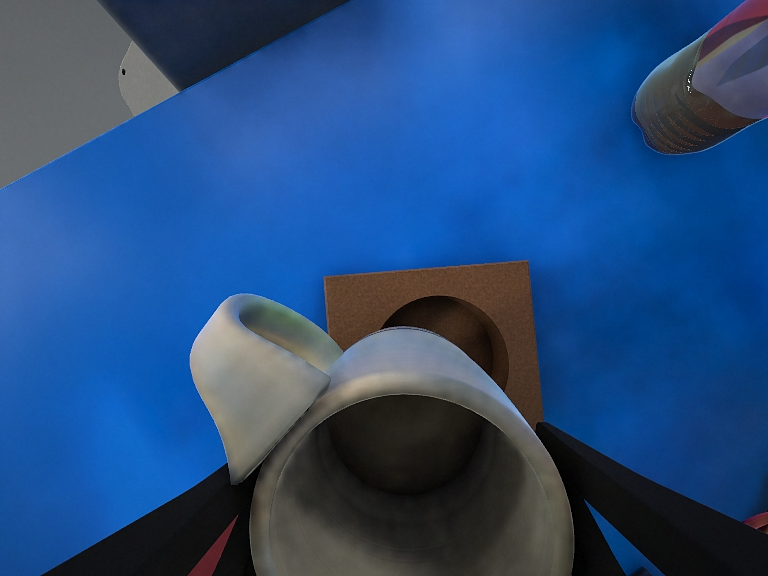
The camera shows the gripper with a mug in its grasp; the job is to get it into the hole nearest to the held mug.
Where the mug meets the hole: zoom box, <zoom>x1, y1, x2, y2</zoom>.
<zoom>170, 136, 610, 576</zoom>
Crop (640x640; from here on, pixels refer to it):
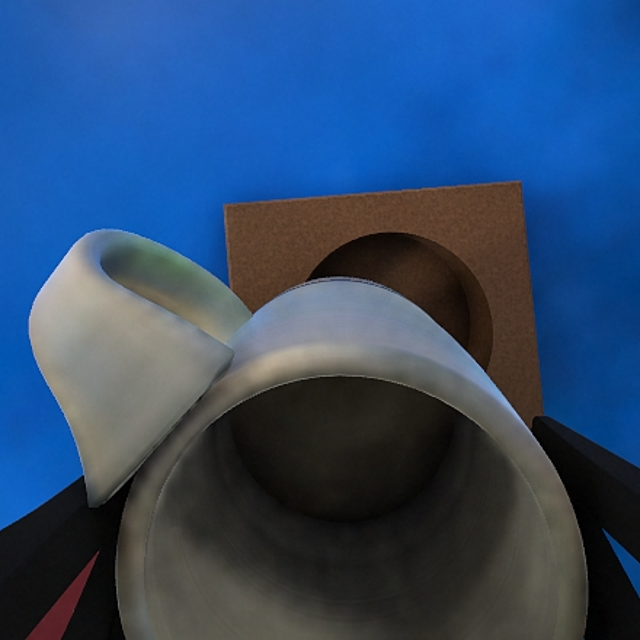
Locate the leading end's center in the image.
(340,389)
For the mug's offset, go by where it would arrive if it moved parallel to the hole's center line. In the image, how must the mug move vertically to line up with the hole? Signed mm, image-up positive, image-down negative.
+15 mm
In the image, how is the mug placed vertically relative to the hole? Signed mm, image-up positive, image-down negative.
-15 mm
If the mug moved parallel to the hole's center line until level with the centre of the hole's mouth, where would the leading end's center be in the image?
(334,372)
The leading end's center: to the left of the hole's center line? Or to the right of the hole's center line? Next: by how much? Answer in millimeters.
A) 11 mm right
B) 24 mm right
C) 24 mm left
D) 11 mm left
C
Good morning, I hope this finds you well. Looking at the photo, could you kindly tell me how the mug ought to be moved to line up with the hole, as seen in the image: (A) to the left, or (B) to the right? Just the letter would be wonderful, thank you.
B
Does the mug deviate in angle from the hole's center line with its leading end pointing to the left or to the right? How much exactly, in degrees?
right, 5°
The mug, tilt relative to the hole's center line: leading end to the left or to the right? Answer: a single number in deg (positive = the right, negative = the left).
5
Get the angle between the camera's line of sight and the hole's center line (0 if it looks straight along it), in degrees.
16°
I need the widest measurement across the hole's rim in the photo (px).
206 px
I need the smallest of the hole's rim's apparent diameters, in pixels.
201 px
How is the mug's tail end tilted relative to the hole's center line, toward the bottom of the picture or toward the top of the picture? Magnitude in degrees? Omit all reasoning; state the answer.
0°
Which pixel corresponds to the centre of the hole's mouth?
(393,334)
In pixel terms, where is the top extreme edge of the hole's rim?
(392,231)
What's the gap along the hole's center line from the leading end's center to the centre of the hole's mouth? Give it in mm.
23 mm
